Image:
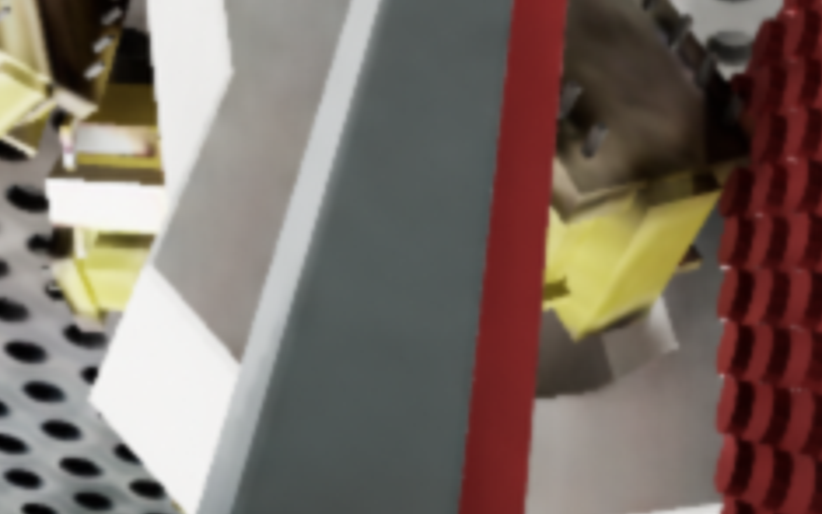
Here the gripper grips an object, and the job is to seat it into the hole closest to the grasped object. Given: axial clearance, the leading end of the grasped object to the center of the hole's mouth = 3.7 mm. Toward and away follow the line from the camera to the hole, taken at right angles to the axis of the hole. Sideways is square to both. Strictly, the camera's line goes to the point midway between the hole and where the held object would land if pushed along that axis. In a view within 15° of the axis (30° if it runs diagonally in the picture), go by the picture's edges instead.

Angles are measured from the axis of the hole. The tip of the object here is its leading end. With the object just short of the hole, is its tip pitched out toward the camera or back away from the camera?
Out toward the camera
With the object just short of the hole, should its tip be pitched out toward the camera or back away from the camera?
Back away from the camera
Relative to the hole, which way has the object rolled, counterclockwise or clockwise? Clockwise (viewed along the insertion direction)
counterclockwise
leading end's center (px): (542, 222)
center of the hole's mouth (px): (497, 236)
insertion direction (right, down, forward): [-0.33, 0.57, 0.75]
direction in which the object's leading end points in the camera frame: [-0.33, 0.69, 0.65]
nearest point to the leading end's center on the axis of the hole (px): (515, 207)
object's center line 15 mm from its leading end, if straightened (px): (625, 98)
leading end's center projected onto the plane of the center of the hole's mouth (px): (523, 250)
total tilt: 9°
